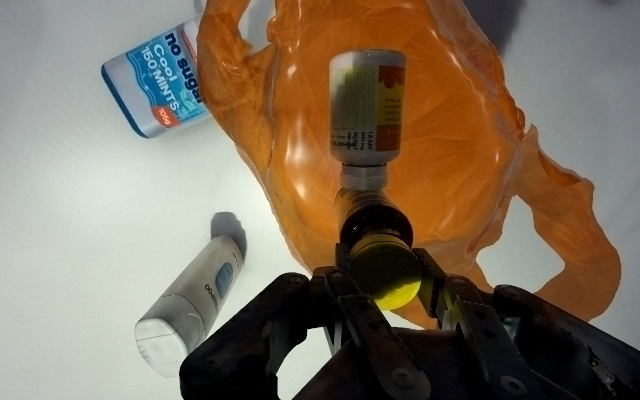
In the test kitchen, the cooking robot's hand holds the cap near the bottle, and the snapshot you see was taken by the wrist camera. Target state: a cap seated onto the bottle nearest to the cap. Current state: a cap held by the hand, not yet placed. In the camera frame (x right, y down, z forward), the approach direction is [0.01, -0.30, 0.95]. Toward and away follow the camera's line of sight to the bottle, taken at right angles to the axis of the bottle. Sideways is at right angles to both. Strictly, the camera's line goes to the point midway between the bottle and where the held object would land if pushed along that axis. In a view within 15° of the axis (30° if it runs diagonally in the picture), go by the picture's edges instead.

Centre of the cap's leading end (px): (379, 265)
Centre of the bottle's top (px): (384, 258)
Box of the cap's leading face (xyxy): [345, 234, 414, 295]
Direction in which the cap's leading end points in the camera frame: [0.03, -0.25, 0.97]
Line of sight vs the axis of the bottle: 32.1 deg
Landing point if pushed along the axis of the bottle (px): (378, 262)
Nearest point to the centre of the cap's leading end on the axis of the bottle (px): (386, 261)
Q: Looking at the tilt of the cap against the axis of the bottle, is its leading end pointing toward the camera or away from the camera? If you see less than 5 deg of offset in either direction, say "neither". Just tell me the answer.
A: neither
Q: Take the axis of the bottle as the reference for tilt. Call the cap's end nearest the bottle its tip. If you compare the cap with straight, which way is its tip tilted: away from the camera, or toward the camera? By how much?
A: Away from the camera, 3.1 degrees
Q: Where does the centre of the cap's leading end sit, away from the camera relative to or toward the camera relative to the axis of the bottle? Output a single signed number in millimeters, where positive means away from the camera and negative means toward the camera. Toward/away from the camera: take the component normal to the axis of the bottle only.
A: +1.5
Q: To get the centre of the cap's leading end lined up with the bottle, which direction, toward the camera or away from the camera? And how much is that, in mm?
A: Toward, 1.5 mm
